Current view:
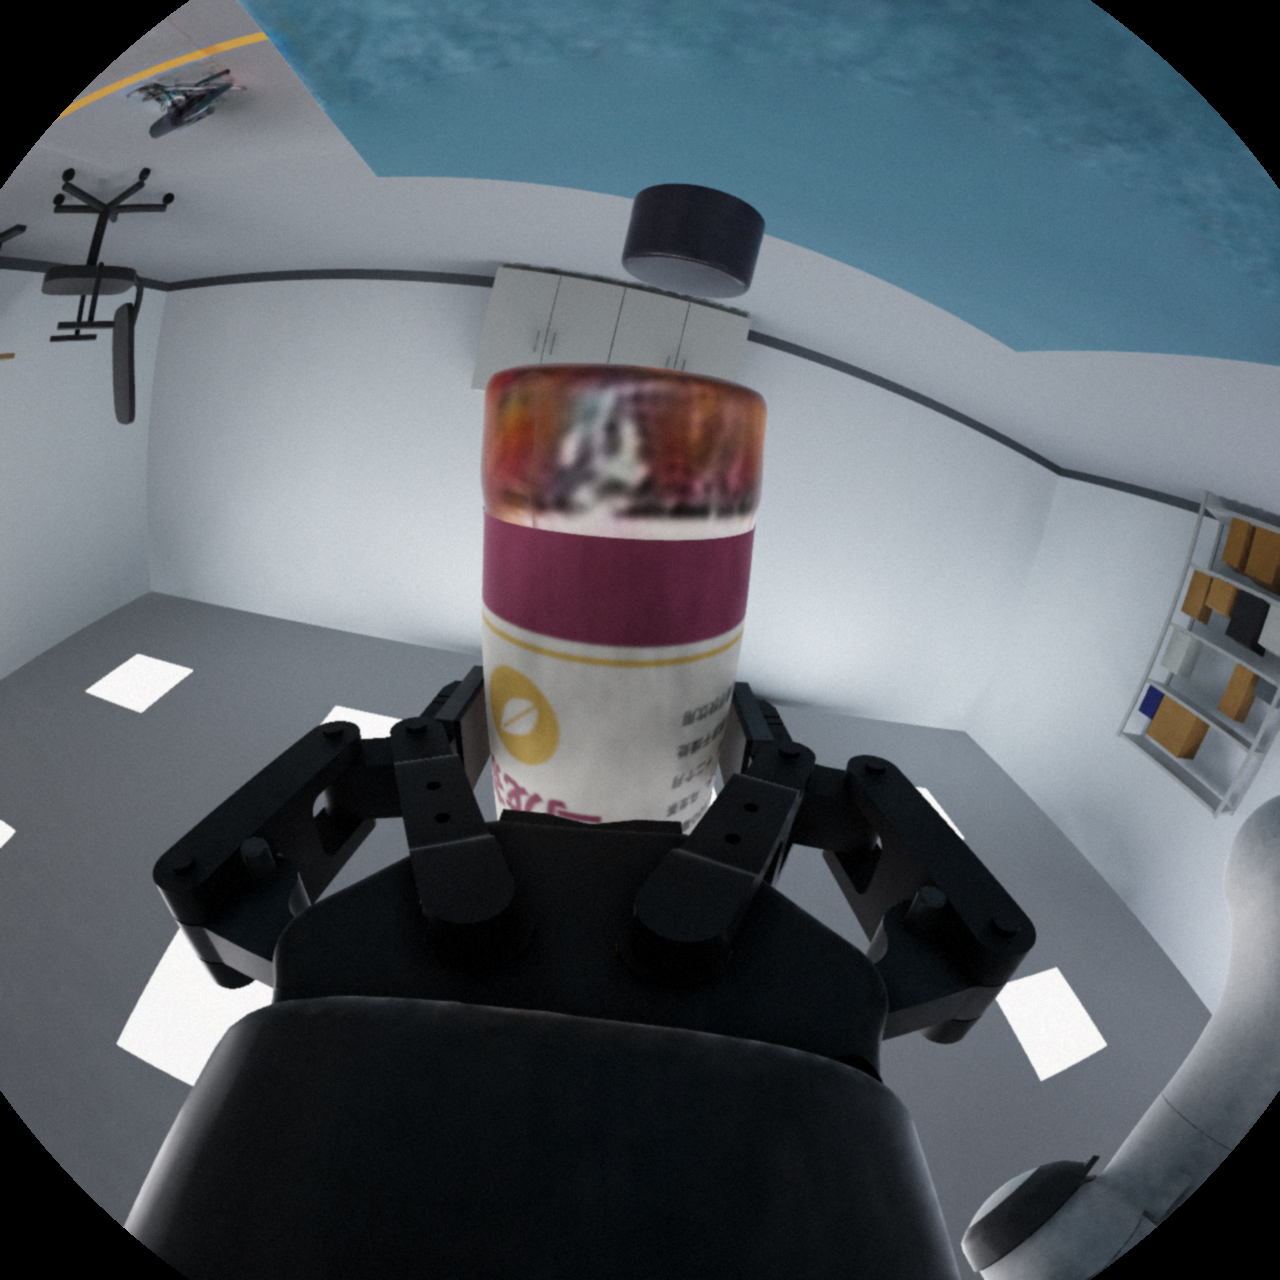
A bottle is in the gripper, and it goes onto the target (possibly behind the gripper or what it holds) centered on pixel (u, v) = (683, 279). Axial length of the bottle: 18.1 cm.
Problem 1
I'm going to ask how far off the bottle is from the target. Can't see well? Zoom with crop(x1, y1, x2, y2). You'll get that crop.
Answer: crop(110, 120, 840, 850)
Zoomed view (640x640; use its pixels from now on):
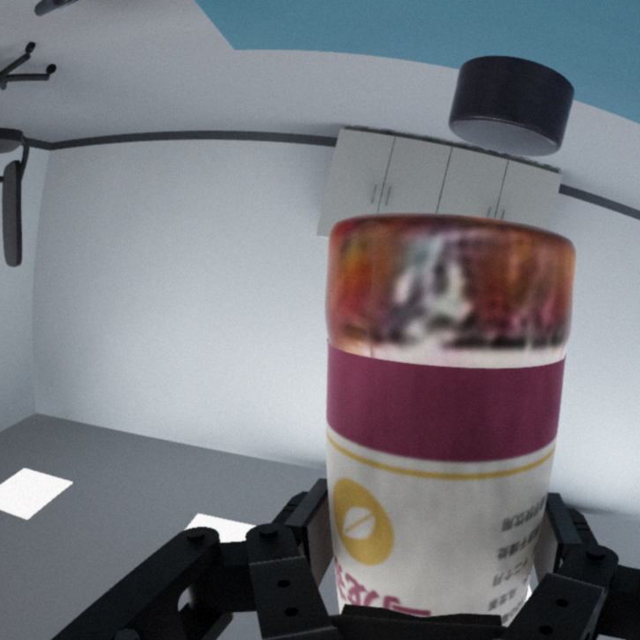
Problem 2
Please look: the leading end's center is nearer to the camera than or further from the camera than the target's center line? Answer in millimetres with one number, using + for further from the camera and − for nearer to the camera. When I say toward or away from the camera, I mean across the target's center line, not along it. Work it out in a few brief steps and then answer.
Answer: Leading end at (453, 222), target at (503, 140)
Gap along the axis ≈ 25.8 mm
Pushed straight on, it lands at (475, 131)
Its miss has a component of 2.0 px nearer to the camera
Scale that way ≈ 1.07 px/mm
Offset = 2.0 / 1.07 = 1.9 mm
So: -1.9
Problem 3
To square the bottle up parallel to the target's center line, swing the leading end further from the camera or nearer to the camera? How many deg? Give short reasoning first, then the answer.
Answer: If it were straight, the bottle would be seen about 84° from end-on
It's seen about 86° from end-on
Its back end leans 86 - 84 = 2° further from the camera, so its leading end points nearer to the camera
So: further, 2°
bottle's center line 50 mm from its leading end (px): (440, 405)
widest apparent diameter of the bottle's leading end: 229 px
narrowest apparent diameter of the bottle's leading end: 19 px
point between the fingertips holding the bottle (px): (437, 514)
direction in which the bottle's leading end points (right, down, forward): [0.08, -0.91, -0.40]
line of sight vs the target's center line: 73°
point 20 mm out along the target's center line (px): (486, 208)
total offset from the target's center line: 7.7 mm
